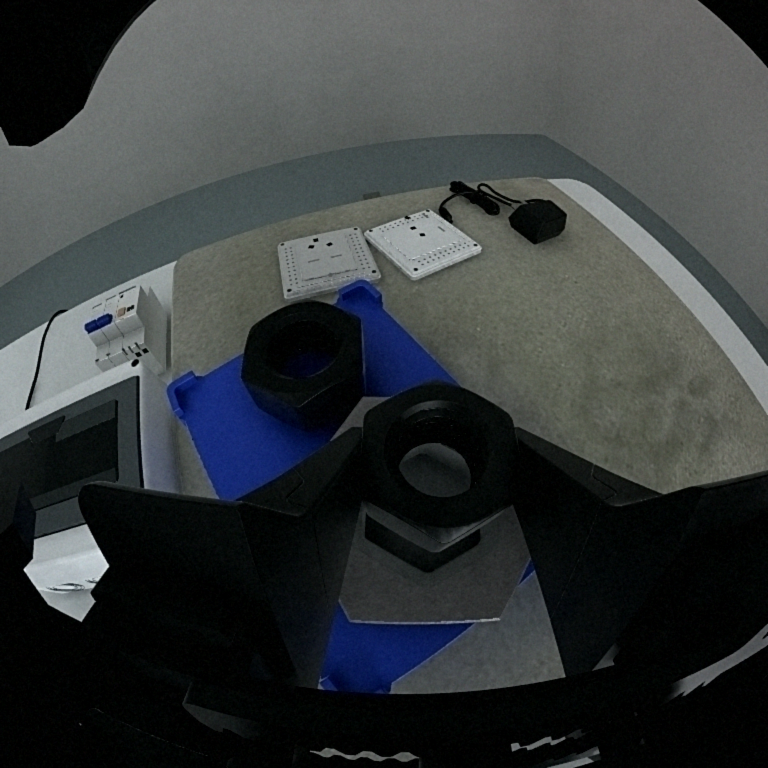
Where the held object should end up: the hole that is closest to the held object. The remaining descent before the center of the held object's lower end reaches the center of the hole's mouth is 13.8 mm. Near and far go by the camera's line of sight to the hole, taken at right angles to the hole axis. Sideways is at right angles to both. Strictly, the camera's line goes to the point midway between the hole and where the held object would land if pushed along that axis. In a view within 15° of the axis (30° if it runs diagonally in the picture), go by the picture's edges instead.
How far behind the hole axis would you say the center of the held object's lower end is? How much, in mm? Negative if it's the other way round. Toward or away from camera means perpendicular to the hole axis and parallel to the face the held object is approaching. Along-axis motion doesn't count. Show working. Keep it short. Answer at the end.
Bottom at (432, 481), hole at (426, 501)
Gap along the axis ≈ 13.8 mm
Pushed straight in, it lands at (428, 492)
Its miss has a component of 9.1 px away from the viewer
Scale that way ≈ 2.69 px/mm
Offset = 9.1 / 2.69 = 3.4 mm
Final answer: +3.4
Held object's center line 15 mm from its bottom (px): (437, 465)
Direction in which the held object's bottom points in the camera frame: [0.02, 0.53, 0.85]
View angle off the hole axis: 15°
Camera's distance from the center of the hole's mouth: 13.3 cm
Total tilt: 1°
